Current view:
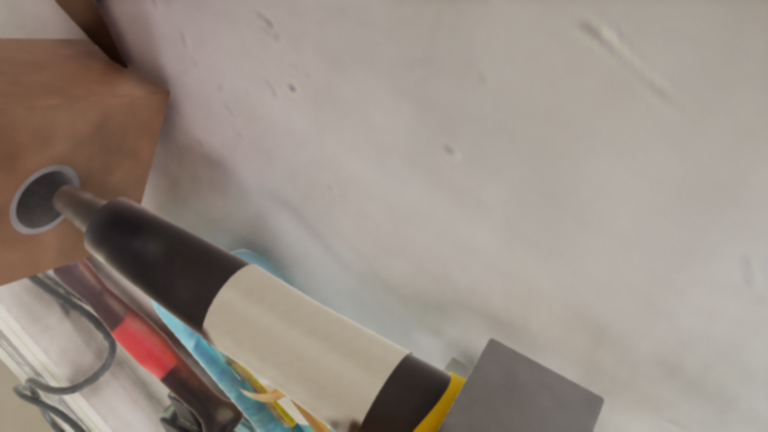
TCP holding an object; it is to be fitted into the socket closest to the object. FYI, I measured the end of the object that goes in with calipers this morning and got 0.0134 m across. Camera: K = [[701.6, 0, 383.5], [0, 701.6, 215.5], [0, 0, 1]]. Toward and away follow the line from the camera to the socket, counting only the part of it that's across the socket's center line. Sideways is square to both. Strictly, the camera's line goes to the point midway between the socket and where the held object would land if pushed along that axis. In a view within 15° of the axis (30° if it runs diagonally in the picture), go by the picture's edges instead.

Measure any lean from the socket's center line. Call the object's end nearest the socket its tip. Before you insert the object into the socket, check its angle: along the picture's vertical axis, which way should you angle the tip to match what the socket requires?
Up

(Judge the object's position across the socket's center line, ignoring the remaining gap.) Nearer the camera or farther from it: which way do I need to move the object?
Farther from it.

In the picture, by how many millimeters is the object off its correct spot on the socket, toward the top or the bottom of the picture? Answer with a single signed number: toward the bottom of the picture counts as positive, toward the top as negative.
-3 mm

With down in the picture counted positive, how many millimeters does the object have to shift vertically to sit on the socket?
3 mm

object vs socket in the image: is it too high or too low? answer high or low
high
